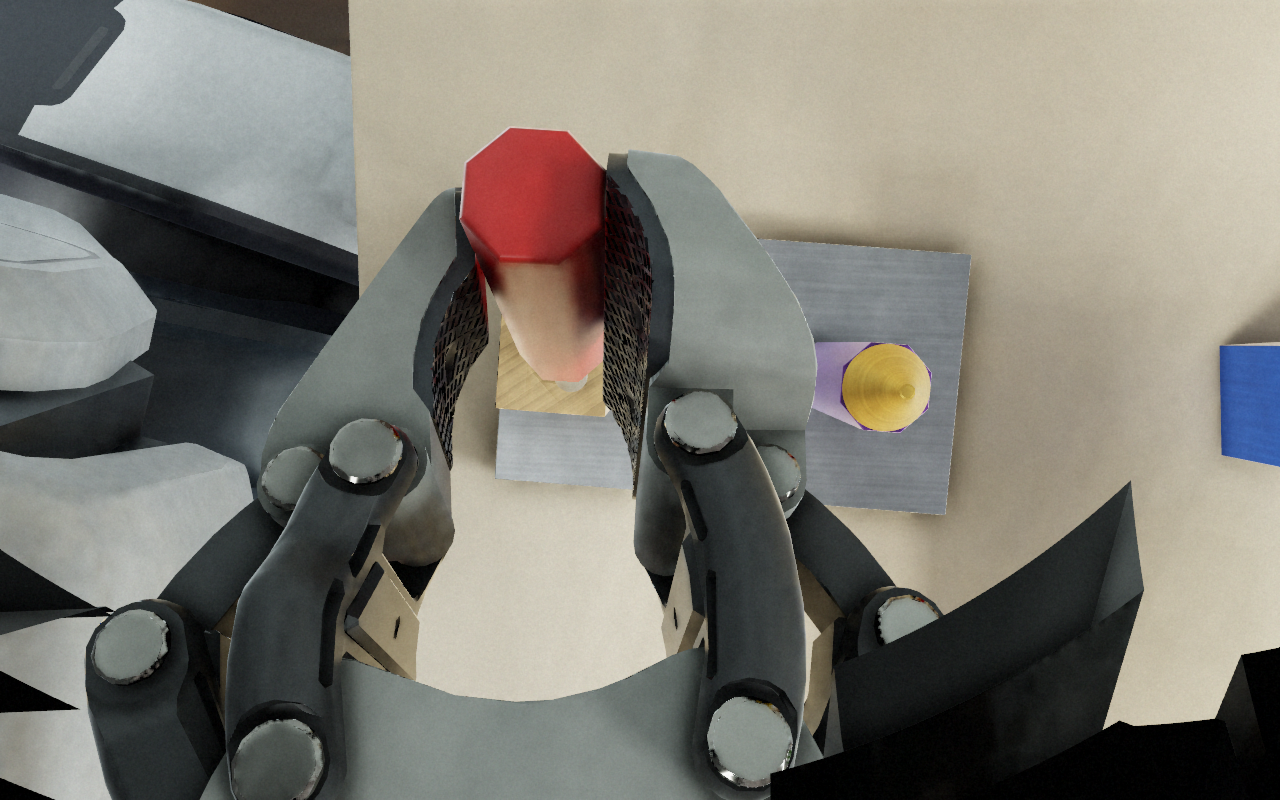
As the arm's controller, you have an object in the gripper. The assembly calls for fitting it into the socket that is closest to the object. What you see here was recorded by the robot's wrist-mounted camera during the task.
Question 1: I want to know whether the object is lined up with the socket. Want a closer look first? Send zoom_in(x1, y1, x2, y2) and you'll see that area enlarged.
zoom_in(480, 300, 630, 450)
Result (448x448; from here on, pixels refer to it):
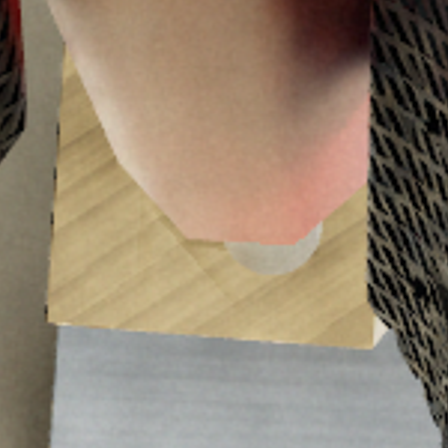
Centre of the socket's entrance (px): [220, 172]
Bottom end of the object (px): [272, 227]
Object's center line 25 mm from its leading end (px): [259, 165]
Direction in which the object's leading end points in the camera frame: [-0.04, 0.16, 0.99]
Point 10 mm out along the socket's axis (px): [206, 173]
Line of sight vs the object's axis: 11 degrees
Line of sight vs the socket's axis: 7 degrees
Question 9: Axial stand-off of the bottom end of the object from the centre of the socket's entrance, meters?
Can't tell exactly from nearly end-on: roughly 0.000 to 0.025 m. A look from the side would settle it.
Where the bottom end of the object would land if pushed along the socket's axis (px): [285, 222]
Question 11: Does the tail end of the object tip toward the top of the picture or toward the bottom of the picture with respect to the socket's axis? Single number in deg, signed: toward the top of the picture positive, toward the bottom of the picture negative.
13
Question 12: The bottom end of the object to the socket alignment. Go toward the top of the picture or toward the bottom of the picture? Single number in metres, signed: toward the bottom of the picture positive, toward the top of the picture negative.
-0.005
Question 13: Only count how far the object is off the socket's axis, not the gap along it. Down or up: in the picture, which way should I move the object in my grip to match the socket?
up
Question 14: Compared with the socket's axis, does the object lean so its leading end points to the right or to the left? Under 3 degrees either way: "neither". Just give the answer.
Left
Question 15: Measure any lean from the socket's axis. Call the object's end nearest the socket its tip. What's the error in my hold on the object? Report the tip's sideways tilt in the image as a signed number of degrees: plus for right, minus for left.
-4°
